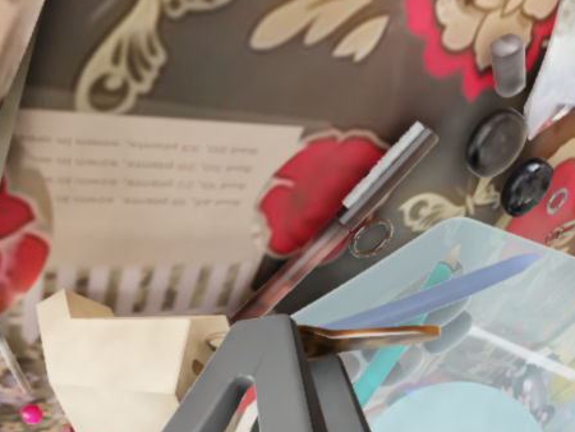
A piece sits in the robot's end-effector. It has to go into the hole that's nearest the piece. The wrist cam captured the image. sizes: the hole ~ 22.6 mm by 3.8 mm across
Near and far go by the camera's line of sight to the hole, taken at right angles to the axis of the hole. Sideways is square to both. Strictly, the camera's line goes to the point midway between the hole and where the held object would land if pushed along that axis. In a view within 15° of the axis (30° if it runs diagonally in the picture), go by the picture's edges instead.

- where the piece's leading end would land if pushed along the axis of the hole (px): [207, 346]
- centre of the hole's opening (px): [213, 381]

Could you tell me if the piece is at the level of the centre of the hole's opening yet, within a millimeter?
yes
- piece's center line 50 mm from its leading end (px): [416, 334]
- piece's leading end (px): [208, 346]

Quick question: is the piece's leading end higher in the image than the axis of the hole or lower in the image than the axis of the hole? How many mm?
higher, 8.7 mm

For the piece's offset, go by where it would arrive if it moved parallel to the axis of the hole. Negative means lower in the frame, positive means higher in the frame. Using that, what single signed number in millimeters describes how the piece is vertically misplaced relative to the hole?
+8.7 mm

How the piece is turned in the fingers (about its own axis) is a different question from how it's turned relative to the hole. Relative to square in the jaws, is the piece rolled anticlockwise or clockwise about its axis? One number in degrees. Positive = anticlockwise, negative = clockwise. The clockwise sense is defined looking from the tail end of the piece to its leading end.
+1
